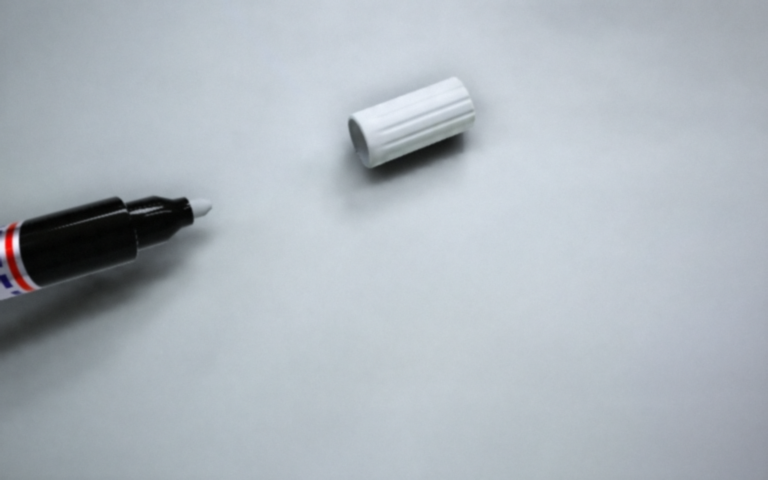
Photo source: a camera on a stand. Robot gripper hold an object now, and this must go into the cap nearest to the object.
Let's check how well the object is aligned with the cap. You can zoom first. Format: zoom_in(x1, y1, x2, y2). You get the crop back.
zoom_in(40, 0, 410, 370)
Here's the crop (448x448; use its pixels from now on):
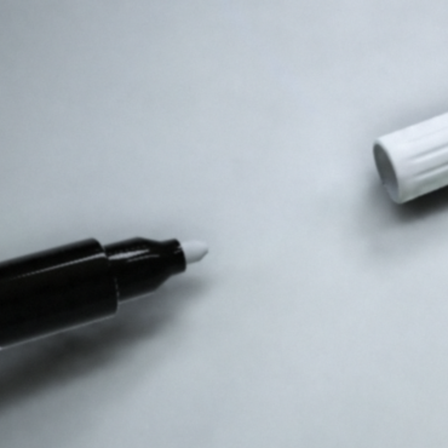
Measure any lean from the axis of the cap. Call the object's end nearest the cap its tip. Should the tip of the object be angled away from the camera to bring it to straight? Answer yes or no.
no
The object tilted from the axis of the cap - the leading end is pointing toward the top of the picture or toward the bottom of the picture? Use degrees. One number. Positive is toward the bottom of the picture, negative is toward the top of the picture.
5.0
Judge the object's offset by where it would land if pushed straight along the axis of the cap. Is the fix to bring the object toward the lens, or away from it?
Away from the lens, 2.7 mm.
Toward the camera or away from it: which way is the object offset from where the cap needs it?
Toward
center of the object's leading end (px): (208, 247)
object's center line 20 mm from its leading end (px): (108, 275)
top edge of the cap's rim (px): (375, 143)
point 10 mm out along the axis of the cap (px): (339, 189)
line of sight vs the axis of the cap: 75.3 deg
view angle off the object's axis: 71.0 deg
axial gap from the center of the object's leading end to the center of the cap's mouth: 38.2 mm
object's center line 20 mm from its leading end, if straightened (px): (108, 285)
